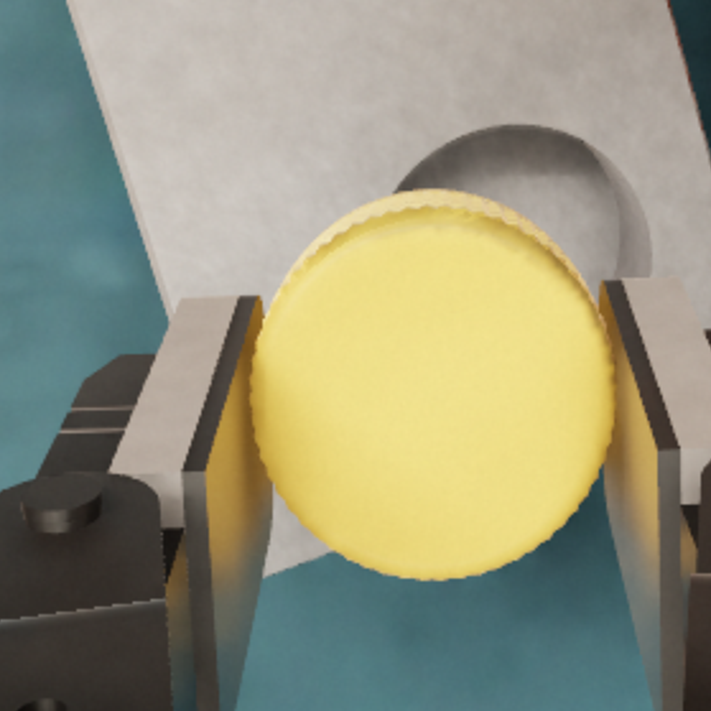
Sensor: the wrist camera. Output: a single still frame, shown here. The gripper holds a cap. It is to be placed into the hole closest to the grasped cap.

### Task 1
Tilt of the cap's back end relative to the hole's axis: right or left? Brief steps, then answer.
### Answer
Leading end at (433, 358)
20 mm back along its center line: (433, 394)
If it were straight, that would be at (482, 436)
The difference has a component of 47.3 px left
At about 12.23 px/mm, that's 47.3 / 12.23 = 3.9 mm
Its back end leans asin(3.9 / 20) = 11° that way, so its leading end points right
Final answer: left

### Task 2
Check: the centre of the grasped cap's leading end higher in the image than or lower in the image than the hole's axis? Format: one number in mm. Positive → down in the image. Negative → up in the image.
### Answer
-2.5

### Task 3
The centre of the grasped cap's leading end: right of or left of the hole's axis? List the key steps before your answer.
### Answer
Leading end at (433, 358), hole at (512, 269)
Gap along the axis ≈ 36.0 mm
Pushed straight in, it lands at (369, 255)
Its miss has a component of 143.2 px left
Scale that way ≈ 8.75 px/mm
Offset = 143.2 / 8.75 = 16.4 mm
Final answer: left

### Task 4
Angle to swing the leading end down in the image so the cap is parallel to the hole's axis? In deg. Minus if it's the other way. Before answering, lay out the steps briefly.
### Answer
Leading end at (433, 358)
20 mm back along its center line: (433, 394)
If it were straight, that would be at (482, 436)
The difference has a component of 42.9 px up in the image
At about 12.12 px/mm, that's 42.9 / 12.12 = 3.5 mm
Its back end leans asin(3.5 / 20) = 10° that way, so its leading end points down in the image
Final answer: -10
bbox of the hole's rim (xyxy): [367, 124, 651, 411]
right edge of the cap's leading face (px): (600, 350)
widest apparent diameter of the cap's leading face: 340 px
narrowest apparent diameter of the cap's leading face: 332 px
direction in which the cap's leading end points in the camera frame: [-0.02, 0.09, 1.00]
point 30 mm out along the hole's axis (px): (587, 351)
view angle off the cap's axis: 8°
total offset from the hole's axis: 16.6 mm
